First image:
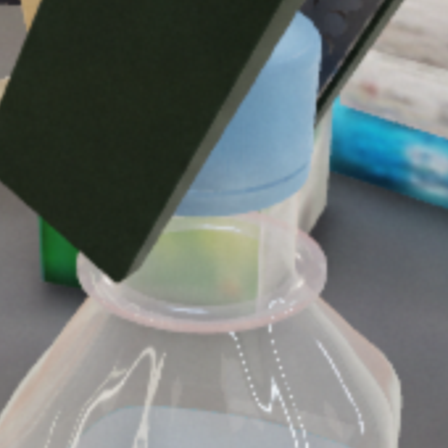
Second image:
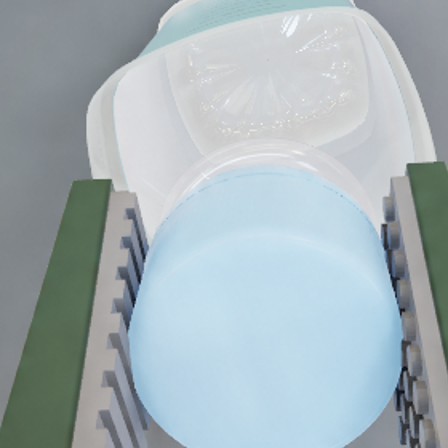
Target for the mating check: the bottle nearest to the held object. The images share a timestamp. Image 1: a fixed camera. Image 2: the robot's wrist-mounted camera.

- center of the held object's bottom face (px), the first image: (189, 160)
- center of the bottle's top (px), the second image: (267, 248)
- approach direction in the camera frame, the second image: [-0.03, -0.25, 0.97]

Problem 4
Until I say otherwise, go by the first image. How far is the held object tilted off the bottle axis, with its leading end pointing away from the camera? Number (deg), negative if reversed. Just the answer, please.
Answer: +1

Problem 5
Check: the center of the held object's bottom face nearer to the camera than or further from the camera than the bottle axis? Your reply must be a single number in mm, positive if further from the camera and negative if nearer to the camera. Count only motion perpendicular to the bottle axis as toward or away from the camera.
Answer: +1.2

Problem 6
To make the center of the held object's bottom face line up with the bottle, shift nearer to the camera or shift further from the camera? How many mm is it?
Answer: nearer, 1.2 mm
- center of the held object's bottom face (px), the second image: (266, 275)
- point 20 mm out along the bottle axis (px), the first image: (205, 120)
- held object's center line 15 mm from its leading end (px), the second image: (266, 339)
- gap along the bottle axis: 13.9 mm

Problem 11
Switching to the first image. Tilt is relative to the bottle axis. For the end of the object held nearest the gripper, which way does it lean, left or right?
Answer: right
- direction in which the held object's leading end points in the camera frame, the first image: [-0.09, 0.84, 0.54]
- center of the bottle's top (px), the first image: (202, 258)
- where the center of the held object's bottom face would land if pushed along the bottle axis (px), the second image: (266, 233)
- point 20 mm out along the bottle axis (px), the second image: (267, 314)
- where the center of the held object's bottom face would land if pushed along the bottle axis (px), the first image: (188, 254)

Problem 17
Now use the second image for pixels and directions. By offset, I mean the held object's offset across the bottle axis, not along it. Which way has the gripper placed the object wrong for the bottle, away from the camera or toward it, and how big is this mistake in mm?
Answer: Toward the camera, 2.3 mm.

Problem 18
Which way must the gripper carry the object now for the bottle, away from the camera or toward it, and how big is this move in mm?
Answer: Away from the camera, 2.3 mm.
